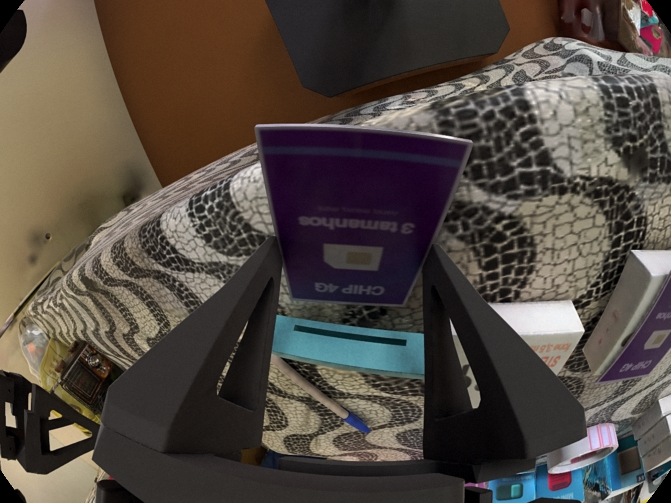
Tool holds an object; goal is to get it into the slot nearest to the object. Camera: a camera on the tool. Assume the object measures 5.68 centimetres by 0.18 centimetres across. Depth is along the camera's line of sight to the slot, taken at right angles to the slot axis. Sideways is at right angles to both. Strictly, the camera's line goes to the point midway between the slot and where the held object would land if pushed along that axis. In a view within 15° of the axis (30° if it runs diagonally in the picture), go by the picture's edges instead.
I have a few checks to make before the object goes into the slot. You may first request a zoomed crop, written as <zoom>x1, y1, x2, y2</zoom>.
<zoom>90, 90, 460, 460</zoom>
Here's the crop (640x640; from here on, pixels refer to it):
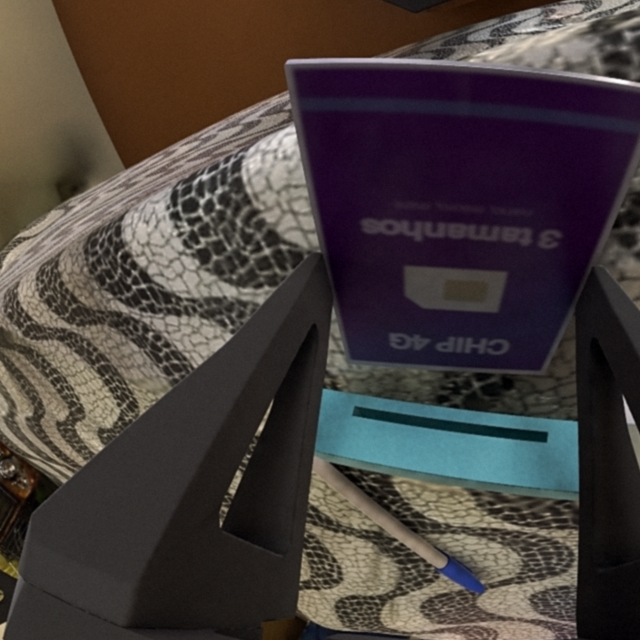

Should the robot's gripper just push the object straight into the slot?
No. Swing the object's back end 14 degrees left, pivoting on its leading end. Roll it 8 degrees clockwise, as seen from its back end. Move the object 8 mm left and 14 mm toward the camera. Then push it straight in.
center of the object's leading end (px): (446, 368)
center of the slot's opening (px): (446, 425)
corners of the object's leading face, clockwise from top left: (348, 358), (542, 369), (543, 375), (347, 363)
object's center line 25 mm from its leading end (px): (451, 321)
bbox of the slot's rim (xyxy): [352, 406, 548, 442]
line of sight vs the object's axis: 27 degrees
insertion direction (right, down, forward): [0.19, 0.51, 0.84]
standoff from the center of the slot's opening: 6 mm
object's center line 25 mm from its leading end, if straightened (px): (430, 331)
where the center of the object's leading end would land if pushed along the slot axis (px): (449, 375)
